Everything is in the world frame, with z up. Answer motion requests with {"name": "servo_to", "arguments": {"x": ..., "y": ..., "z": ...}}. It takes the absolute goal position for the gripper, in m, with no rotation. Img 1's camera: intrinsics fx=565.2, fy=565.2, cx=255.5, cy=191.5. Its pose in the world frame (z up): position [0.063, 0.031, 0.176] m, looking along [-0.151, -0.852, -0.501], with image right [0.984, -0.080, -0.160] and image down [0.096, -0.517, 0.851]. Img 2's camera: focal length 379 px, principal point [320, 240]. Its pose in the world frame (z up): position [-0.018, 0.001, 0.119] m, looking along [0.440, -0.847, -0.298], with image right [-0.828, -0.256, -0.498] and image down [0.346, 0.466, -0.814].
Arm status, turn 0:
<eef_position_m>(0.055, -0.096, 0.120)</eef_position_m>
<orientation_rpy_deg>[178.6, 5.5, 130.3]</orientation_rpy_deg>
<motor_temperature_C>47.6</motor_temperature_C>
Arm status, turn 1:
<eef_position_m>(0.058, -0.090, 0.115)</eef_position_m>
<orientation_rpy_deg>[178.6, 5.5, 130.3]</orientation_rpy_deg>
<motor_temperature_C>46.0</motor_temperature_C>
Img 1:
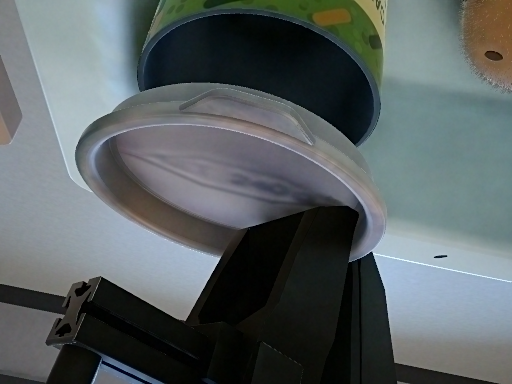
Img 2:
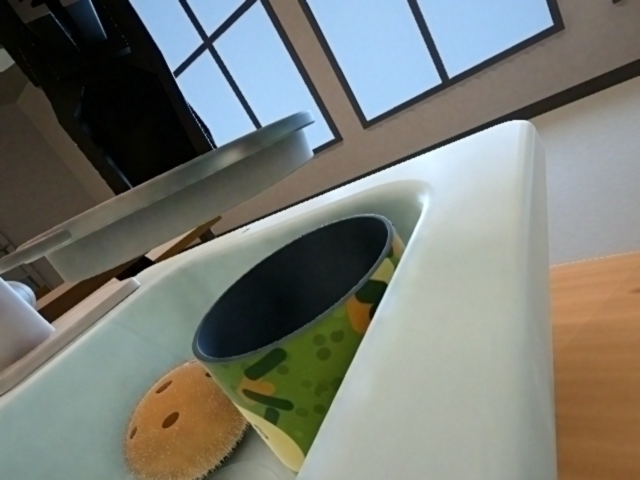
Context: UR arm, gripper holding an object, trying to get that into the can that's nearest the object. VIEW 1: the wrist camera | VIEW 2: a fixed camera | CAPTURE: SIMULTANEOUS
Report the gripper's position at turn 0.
(0.055, -0.096, 0.120)

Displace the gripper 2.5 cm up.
{"name": "servo_to", "arguments": {"x": 0.058, "y": -0.090, "z": 0.140}}

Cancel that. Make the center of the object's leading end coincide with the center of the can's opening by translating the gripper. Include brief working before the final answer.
Now at (0.058, -0.090, 0.115)
Move by (-0.002, -0.013, -0.029)
x: 0.058 - 0.002 = 0.056
y: -0.090 - 0.013 = -0.103
z: 0.115 - 0.029 = 0.086
Answer: {"name": "servo_to", "arguments": {"x": 0.056, "y": -0.103, "z": 0.086}}
